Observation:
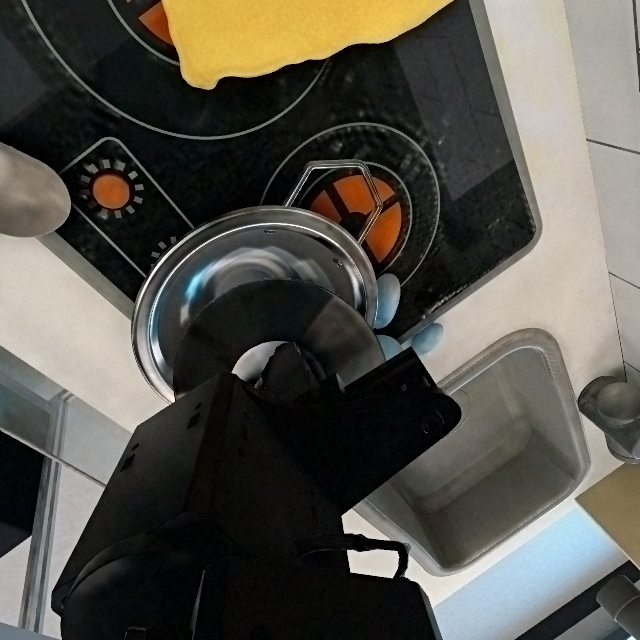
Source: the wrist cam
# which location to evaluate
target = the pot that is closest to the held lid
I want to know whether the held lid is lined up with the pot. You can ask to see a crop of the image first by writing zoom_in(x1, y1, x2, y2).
zoom_in(90, 100, 480, 490)
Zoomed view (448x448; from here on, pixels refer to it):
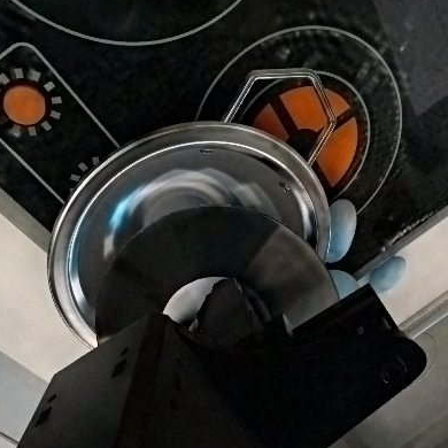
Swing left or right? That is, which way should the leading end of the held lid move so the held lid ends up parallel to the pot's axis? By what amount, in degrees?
14° left
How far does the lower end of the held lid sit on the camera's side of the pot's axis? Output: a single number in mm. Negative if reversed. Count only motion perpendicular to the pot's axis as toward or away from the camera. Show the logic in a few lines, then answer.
Leading end at (218, 329), pot at (202, 262)
Gap along the axis ≈ 24.4 mm
Pushed straight in, it lands at (200, 288)
Its miss has a component of 22.4 px away from the camera
Scale that way ≈ 2.22 px/mm
Offset = 22.4 / 2.22 = 10.1 mm
Final answer: -10.1
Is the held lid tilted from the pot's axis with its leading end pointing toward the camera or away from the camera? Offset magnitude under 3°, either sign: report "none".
Away
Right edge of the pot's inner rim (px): (312, 211)
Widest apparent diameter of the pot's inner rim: 249 px
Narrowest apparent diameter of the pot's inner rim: 204 px
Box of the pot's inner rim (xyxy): [72, 145, 315, 357]
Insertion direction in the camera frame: [-0.34, -0.50, 0.79]
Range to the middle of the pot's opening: 19.8 cm
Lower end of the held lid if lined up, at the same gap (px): (221, 301)
